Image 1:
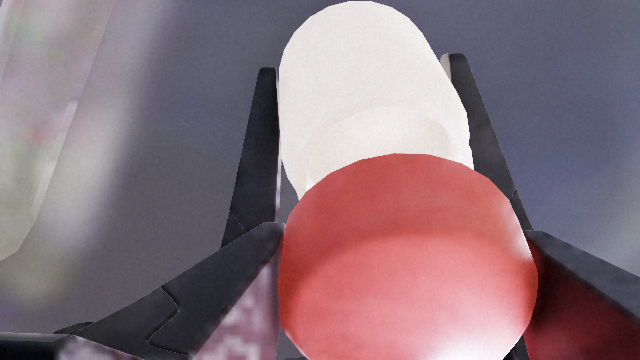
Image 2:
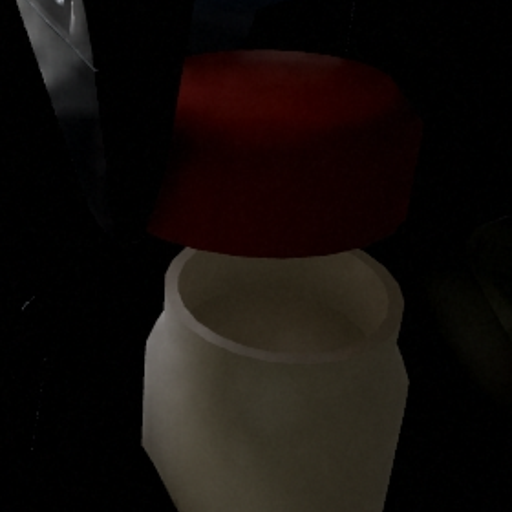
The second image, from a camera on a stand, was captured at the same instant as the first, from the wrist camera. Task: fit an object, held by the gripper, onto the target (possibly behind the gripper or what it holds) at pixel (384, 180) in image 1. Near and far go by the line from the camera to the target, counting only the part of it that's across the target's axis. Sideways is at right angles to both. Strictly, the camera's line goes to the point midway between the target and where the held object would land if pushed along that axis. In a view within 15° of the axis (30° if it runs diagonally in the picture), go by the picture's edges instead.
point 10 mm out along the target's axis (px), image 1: (392, 208)
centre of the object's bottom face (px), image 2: (250, 190)

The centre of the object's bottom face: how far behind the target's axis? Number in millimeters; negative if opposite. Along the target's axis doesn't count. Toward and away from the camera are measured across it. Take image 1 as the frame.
7.3

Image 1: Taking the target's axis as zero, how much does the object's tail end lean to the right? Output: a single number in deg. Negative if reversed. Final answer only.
-6

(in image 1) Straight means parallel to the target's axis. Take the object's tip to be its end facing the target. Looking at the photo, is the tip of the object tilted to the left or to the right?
To the right.
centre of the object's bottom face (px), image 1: (399, 254)
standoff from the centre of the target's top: 13.8 mm
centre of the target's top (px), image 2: (278, 287)
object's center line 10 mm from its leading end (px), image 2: (256, 128)
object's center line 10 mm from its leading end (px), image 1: (404, 294)

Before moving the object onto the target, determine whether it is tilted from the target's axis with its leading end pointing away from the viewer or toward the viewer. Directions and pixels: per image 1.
toward

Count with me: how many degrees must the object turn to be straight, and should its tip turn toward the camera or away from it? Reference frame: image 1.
4 degrees, away from the camera.
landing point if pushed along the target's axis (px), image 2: (244, 264)
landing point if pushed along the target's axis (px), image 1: (388, 213)
